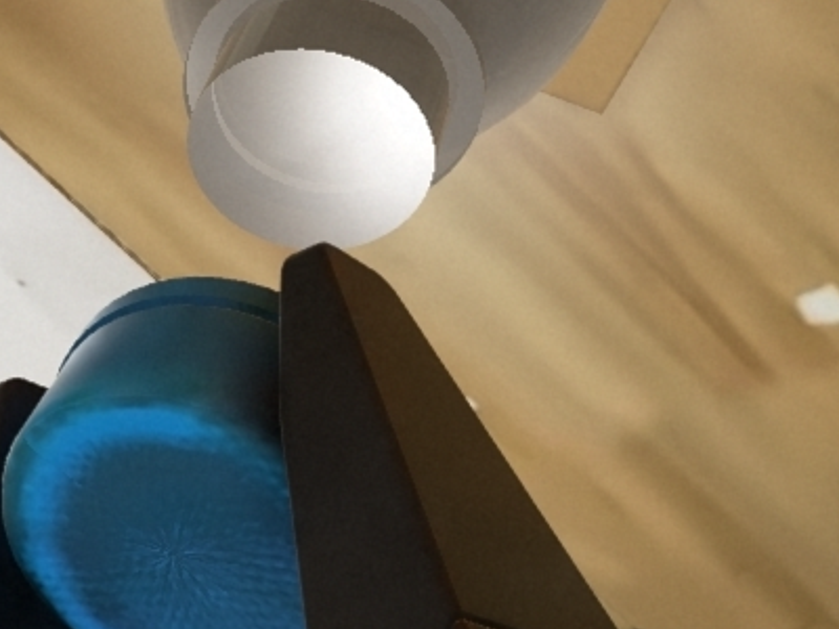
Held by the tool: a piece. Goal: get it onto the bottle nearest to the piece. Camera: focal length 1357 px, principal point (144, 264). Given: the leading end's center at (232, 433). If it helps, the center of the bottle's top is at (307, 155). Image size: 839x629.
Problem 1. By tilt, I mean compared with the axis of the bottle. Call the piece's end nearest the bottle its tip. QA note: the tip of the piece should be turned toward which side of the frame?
Left
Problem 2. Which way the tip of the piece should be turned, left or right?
It should be turned to the left.
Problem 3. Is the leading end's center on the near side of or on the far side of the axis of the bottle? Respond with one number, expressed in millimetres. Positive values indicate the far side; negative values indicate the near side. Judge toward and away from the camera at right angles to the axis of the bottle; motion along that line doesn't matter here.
+4.4
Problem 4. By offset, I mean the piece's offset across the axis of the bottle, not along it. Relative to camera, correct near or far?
Near
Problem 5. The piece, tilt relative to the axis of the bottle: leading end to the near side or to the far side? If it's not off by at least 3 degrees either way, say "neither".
Far side
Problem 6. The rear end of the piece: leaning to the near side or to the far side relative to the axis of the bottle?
Near side
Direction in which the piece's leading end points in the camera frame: [0.33, -0.49, 0.81]
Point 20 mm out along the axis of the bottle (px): (275, 280)
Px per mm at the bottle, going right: 9.6
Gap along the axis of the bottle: 35.8 mm
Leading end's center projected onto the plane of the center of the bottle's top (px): (296, 187)
